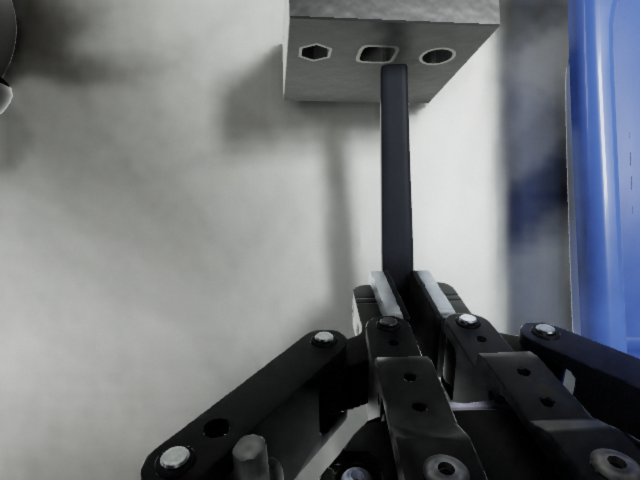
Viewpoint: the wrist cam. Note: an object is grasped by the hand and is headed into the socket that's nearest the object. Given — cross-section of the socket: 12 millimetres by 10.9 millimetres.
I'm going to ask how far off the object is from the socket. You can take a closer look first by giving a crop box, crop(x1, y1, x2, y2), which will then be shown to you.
crop(360, 30, 480, 150)
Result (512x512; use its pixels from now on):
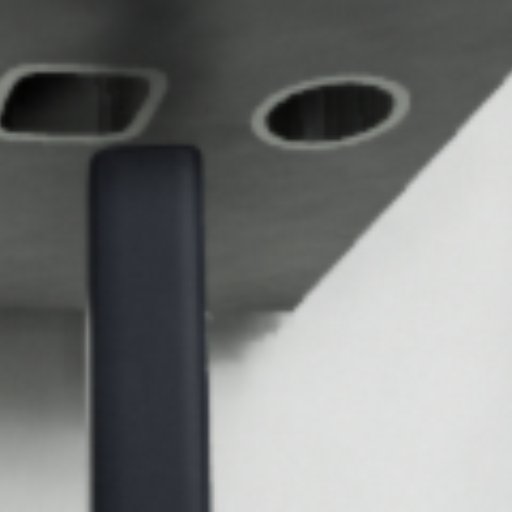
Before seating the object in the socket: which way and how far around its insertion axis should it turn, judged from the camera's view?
clockwise 9°
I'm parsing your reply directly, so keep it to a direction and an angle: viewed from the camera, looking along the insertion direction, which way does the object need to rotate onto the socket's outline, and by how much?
clockwise 9°
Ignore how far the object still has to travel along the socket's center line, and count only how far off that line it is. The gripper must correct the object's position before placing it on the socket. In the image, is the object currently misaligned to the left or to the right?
To the right
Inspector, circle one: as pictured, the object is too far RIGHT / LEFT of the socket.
Right
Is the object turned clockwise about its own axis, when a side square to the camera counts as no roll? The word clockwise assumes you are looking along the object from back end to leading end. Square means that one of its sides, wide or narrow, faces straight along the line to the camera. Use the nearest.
Yes
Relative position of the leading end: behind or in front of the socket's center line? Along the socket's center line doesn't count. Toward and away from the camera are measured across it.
Behind
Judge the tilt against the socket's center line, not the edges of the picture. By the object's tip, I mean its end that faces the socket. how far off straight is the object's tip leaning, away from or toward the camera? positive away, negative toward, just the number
-5°
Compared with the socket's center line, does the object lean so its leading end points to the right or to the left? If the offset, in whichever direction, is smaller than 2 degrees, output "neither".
neither
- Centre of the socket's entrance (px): [73, 105]
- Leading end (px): [142, 161]
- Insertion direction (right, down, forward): [-0.02, -1.00, 0.07]
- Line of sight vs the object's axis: 70 degrees
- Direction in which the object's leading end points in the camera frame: [-0.02, -1.00, -0.01]
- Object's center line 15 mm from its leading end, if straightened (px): [148, 329]
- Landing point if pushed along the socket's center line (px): [140, 120]
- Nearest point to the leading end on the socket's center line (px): [74, 146]
